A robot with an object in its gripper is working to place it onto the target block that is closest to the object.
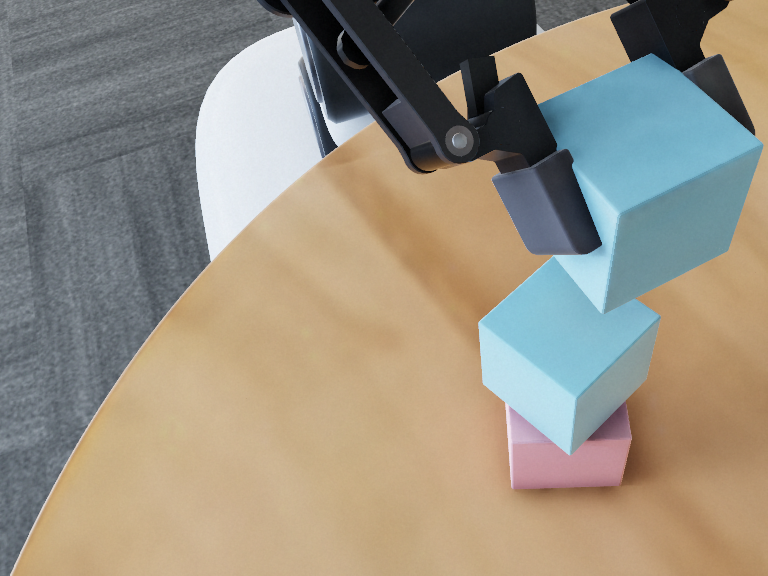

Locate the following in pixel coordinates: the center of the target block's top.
(568, 318)

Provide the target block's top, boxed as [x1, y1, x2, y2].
[476, 246, 663, 400]

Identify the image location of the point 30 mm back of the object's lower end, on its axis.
(639, 126)

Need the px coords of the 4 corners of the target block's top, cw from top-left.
(476, 322), (561, 246), (663, 315), (576, 400)

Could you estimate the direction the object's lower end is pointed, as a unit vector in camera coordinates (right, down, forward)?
[0.11, 0.58, 0.81]

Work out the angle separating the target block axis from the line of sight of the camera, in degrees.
33 degrees

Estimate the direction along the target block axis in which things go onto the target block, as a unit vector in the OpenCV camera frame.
[0.13, 0.58, 0.81]

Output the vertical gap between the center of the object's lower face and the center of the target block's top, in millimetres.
29.5 mm

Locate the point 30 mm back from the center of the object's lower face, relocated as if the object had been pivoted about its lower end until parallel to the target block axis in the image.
(636, 126)

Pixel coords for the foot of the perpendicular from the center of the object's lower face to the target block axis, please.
(575, 240)

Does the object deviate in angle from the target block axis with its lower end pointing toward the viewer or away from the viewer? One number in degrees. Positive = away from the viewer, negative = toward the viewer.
0

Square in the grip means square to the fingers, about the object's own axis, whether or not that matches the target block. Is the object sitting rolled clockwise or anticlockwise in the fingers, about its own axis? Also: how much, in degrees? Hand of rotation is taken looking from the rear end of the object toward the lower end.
clockwise, 8 degrees

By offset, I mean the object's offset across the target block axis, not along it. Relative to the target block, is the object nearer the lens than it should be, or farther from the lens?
Farther

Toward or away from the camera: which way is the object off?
Away from the camera

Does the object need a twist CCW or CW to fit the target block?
It needs a 16° twist CCW.

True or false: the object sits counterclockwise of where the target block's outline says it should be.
False.
